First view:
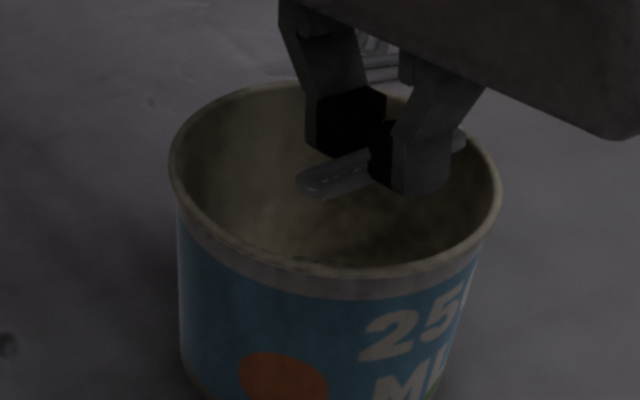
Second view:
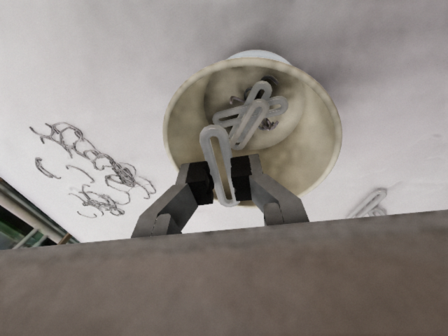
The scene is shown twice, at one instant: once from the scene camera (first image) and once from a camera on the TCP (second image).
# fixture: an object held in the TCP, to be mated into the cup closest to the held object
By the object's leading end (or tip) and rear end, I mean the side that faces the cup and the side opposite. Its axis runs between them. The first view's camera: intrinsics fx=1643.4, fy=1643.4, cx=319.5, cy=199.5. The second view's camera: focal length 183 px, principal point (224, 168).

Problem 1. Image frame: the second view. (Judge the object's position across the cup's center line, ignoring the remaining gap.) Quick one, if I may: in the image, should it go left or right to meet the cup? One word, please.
right
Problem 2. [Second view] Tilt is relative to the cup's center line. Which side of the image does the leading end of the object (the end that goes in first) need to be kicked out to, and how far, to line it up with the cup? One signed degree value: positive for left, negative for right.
-9°
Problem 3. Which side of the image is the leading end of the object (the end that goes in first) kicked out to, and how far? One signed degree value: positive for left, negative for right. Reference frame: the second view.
9°
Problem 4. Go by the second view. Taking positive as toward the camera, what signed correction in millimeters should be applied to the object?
+9.0 mm
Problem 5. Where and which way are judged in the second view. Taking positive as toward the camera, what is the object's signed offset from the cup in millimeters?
-9.0 mm
